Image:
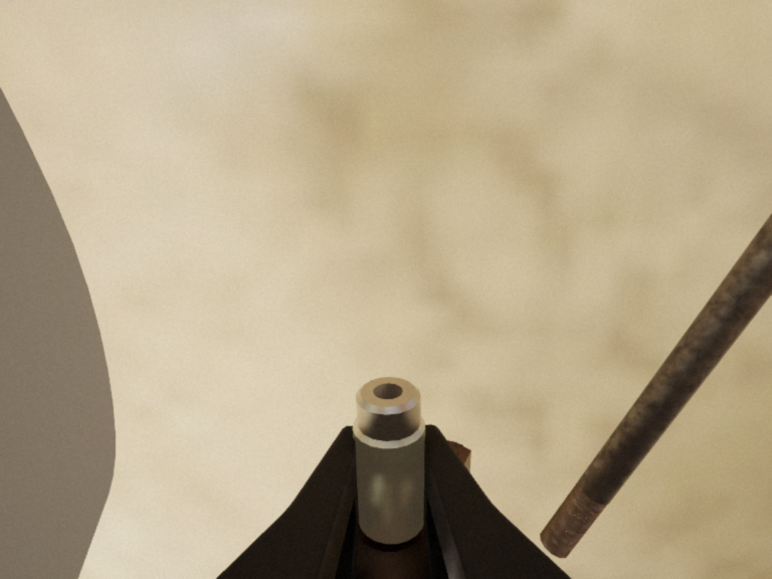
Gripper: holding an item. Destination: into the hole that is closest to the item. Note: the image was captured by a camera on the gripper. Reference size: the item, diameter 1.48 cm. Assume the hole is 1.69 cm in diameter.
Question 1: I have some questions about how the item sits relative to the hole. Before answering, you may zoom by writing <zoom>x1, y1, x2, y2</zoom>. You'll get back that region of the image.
<zoom>260, 329, 510, 579</zoom>
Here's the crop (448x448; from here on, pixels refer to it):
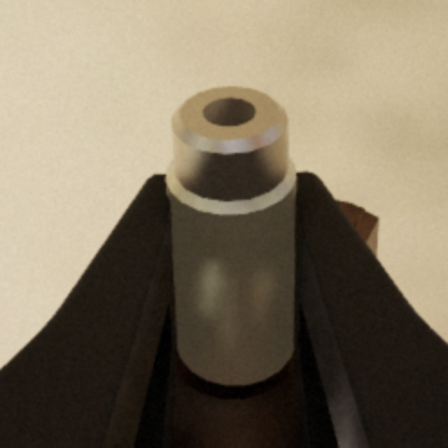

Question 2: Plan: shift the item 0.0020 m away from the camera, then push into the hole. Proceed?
Yes. It's already straight, so go ahead.

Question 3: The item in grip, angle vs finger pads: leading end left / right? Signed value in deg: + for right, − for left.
1
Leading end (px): (236, 347)
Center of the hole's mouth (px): (232, 342)
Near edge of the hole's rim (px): (233, 399)
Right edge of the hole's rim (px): (299, 341)
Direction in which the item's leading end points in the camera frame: [0.03, 0.94, 0.34]
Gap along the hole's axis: 0.0012 m
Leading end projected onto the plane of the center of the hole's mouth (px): (236, 355)
